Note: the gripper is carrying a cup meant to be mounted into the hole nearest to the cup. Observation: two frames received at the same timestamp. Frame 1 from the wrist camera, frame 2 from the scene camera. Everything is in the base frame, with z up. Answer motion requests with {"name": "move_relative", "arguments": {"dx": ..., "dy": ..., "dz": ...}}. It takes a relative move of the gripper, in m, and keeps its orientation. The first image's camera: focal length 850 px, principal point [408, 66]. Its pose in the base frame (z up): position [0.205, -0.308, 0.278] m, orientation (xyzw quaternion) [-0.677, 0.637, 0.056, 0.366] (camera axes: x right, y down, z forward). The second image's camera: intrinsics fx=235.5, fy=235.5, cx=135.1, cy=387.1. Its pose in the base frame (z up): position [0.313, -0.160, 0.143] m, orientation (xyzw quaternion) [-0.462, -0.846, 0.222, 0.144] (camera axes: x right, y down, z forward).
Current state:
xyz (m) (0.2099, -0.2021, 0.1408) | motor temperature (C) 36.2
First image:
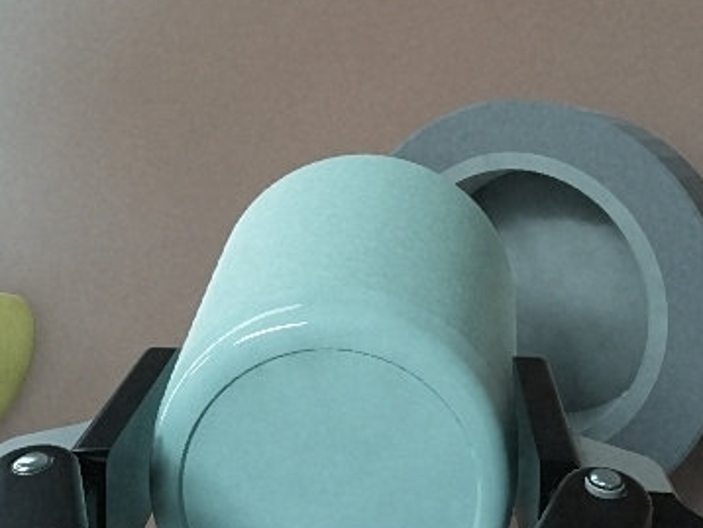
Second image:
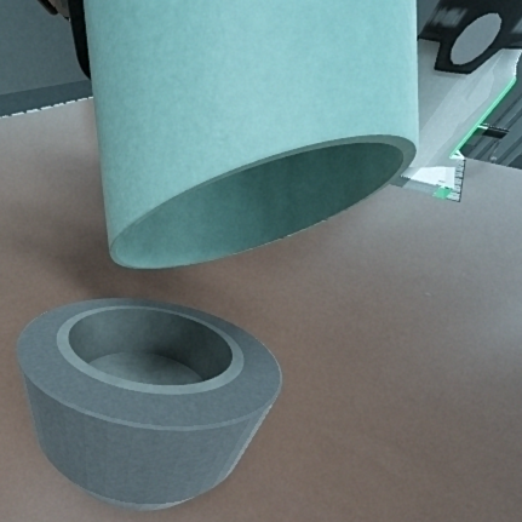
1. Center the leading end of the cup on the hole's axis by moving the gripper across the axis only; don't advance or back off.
{"name": "move_relative", "arguments": {"dx": -0.0043, "dy": -0.0224, "dz": -0.0051}}
